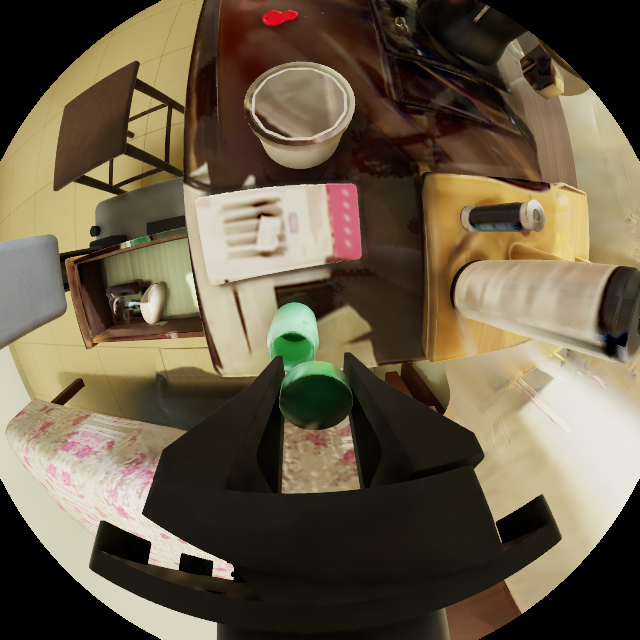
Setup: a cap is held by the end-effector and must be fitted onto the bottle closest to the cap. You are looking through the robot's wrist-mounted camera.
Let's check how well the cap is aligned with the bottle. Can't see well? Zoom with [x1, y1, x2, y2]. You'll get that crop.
[220, 280, 370, 430]
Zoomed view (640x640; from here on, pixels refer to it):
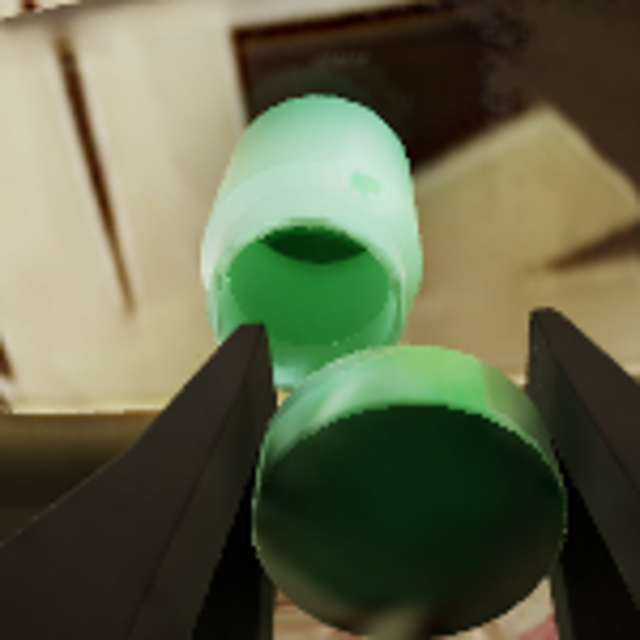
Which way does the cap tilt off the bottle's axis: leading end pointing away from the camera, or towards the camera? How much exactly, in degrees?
Towards, 1°
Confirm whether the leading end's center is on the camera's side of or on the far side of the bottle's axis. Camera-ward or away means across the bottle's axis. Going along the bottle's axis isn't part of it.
Far side
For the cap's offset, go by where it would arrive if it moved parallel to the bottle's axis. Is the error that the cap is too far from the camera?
Yes
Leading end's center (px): [406, 467]
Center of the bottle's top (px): [306, 310]
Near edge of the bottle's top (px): [305, 215]
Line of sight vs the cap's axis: 36°
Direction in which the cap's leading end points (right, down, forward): [-0.06, -0.34, 0.94]
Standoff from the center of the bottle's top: 27.7 mm
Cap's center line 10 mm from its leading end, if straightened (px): [410, 528]
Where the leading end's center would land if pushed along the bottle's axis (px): [396, 338]
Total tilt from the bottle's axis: 1°
